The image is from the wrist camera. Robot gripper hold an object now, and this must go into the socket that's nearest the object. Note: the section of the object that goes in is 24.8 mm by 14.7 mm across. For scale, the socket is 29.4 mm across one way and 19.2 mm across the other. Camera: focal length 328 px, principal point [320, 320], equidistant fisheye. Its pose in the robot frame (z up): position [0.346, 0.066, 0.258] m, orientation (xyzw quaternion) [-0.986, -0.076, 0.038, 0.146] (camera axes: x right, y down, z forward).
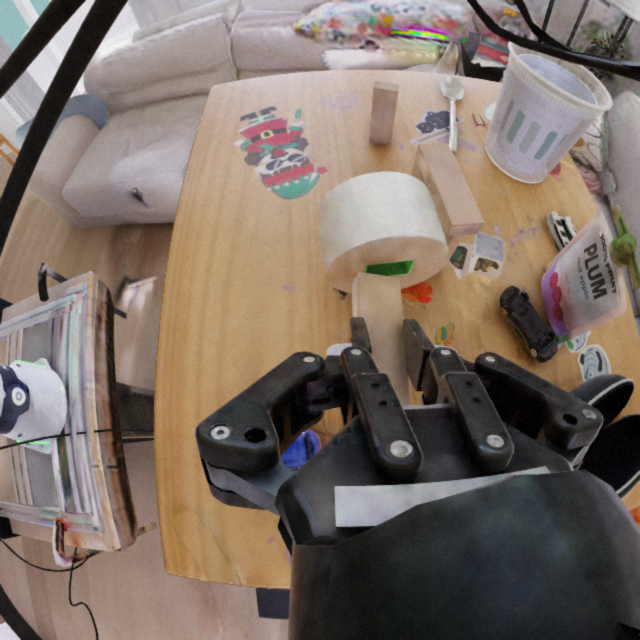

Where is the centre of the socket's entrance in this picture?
[388, 269]
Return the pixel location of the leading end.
[375, 281]
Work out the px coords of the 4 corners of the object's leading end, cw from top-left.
[358, 271], [399, 277], [390, 289], [351, 284]
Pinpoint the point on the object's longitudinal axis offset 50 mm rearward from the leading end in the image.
[380, 363]
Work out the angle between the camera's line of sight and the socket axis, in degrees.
66.0 deg
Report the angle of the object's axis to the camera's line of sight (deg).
57.7 deg
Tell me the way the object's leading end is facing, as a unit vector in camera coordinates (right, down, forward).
[0.02, -0.90, 0.43]
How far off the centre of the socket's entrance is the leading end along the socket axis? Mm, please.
12 mm
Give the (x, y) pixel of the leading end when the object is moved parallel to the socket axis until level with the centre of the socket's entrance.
[371, 262]
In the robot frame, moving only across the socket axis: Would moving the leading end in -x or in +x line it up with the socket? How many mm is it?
+x, 12 mm
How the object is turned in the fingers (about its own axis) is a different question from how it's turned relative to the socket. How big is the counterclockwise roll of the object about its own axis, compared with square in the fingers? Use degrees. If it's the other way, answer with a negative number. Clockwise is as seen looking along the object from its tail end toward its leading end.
-9.8
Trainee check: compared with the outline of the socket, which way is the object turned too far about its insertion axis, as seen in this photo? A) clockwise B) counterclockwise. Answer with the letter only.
A
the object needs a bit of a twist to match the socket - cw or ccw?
ccw
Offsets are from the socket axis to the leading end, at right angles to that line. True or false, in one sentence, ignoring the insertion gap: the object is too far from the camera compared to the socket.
False, it is not too far from the camera.
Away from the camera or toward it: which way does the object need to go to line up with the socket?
away
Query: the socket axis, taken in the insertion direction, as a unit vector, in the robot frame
[-0.28, 0.96, 0.00]
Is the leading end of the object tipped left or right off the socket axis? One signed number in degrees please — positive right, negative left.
+5.7
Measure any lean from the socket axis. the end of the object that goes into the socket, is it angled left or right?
right
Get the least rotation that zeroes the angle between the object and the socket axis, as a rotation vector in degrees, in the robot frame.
[8, 2, 8]
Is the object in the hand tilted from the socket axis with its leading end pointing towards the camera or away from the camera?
Away
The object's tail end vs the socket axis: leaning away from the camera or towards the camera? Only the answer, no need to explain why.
Towards
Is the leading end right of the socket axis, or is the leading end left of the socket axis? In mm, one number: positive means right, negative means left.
-9
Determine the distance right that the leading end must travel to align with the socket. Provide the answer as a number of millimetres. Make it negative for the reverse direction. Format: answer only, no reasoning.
+9
